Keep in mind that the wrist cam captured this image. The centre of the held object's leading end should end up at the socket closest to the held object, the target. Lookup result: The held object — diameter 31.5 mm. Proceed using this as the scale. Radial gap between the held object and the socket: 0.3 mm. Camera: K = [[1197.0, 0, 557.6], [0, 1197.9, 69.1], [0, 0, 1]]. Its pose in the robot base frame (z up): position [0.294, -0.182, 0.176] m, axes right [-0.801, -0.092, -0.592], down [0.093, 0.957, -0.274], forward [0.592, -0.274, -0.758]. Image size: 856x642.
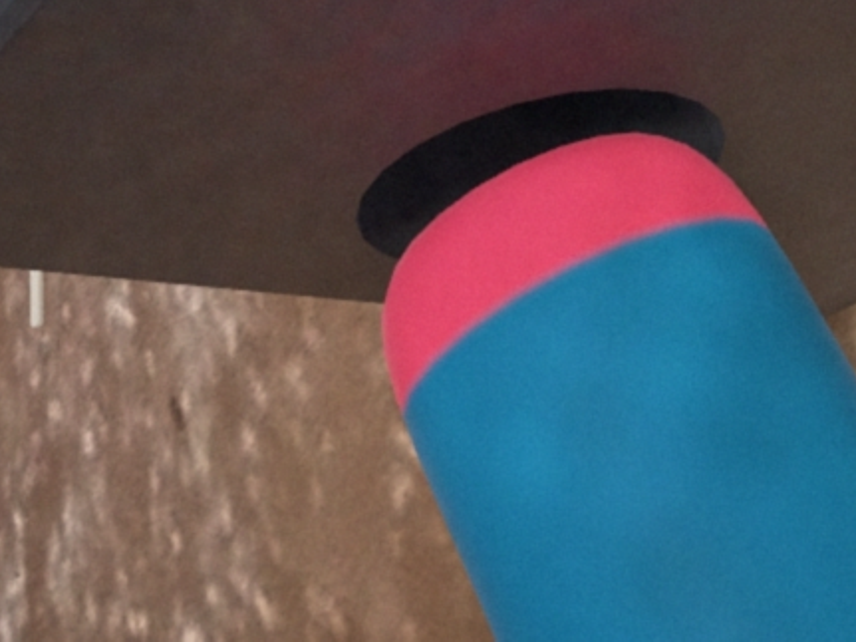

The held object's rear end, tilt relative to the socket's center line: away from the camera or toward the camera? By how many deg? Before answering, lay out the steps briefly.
If it were straight, the held object would be seen about 68° from end-on
It's seen about 66° from end-on
Its rear end leans 68 - 66 = 2° toward the camera, so its leading end points away from the camera
So: 2° toward
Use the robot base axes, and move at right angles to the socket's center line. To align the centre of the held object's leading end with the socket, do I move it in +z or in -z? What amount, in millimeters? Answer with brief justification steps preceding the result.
Move right ≈ 1.3 mm, along [-0.77, -0.34, -0.54]
Move away from the camera ≈ 3.4 mm, along [0.49, 0.21, -0.84]
z: 1.3 × -0.54 + 3.4 × -0.84 = -3.6 mm
So: 3.6 mm -z
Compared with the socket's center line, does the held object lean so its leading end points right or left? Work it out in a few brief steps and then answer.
Leading end at (537, 224)
30 mm back along its center line: (717, 580)
If it were straight, that would be at (635, 614)
The difference has a component of 87.6 px right
At about 14.4 px/mm, that's 87.6 / 14.4 = 6.1 mm
Its rear end leans asin(6.1 / 30) = 12° that way, so its leading end points left
So: left
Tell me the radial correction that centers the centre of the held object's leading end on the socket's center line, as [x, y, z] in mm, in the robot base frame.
[0.7, 0.3, -3.6]
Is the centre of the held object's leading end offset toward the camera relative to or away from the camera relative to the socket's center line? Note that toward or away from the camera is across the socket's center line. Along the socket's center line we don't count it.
toward
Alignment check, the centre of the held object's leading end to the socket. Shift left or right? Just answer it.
right
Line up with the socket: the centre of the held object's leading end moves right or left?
right
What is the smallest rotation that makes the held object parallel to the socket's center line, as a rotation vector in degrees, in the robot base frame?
[4, 2, -11]
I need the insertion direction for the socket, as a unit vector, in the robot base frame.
[0.40, -0.92, 0.00]
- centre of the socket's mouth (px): (544, 188)
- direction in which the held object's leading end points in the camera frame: [-0.42, -0.76, 0.49]
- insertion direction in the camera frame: [-0.24, -0.84, 0.49]
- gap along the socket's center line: 4.5 mm
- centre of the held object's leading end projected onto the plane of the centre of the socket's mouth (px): (525, 175)
